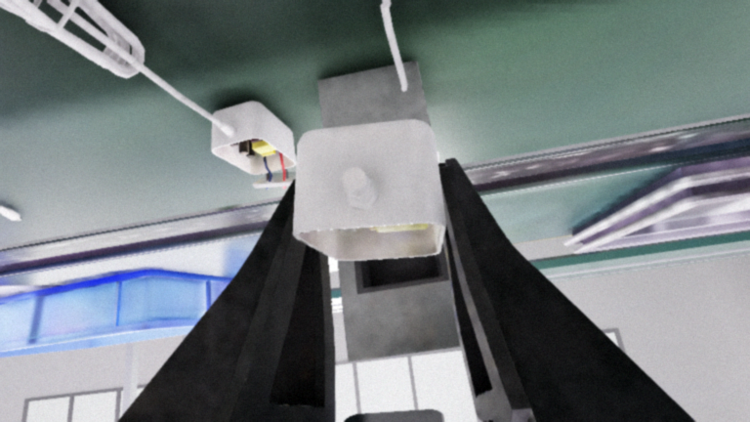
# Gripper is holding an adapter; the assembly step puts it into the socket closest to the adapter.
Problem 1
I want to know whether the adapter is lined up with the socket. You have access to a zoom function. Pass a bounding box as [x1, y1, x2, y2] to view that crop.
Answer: [270, 120, 480, 330]
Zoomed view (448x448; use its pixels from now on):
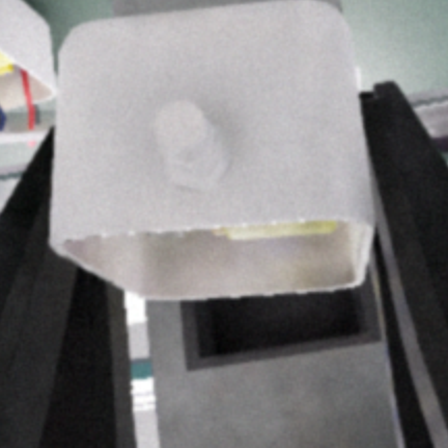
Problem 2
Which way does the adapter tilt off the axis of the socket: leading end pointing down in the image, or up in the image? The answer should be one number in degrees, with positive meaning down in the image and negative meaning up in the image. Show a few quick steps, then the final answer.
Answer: Leading end at [247, 220]
50 mm back along its center line: [193, 104]
If it were straight, that would be at [196, 97]
The difference has a component of 7.4 px down in the image
At about 9.39 px/mm, that's 7.4 / 9.39 = 0.8 mm
Its tail end leans asin(0.8 / 50) = 1° that way, so its leading end points up in the image
=> -1
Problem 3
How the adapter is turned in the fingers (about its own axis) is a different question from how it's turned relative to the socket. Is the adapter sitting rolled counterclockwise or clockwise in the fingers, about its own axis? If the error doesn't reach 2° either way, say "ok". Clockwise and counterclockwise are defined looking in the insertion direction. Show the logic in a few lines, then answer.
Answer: Across its leading end, its midline runs from [160, 227] to [337, 213]
Square in the fingers, that would run from [160, 231] to [336, 209]
So it's rolled about 3° clockwise
=> clockwise
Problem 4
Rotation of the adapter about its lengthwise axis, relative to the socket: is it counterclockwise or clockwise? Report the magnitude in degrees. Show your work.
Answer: Across its leading end, its midline runs from [160, 227] to [337, 213]
Matched to the socket, that would run from [160, 235] to [335, 205]
So it's rolled about 6° clockwise
=> 6° clockwise
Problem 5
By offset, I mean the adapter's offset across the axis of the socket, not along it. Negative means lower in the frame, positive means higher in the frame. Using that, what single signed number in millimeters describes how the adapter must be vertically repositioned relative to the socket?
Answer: -2.2 mm
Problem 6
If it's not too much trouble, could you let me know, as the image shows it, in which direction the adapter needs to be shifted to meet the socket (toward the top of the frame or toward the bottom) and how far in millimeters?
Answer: Toward the bottom of the frame, 2.2 mm
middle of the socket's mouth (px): [273, 284]
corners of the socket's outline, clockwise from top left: [184, 238], [344, 211], [367, 332], [199, 358]
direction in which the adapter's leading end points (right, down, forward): [0.14, 0.26, 0.96]
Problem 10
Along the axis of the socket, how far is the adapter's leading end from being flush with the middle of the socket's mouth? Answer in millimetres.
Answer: Unclear when looking along the axis: probably 38 to 56 mm. A look from the side would help.
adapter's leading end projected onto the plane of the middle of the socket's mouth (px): [269, 274]
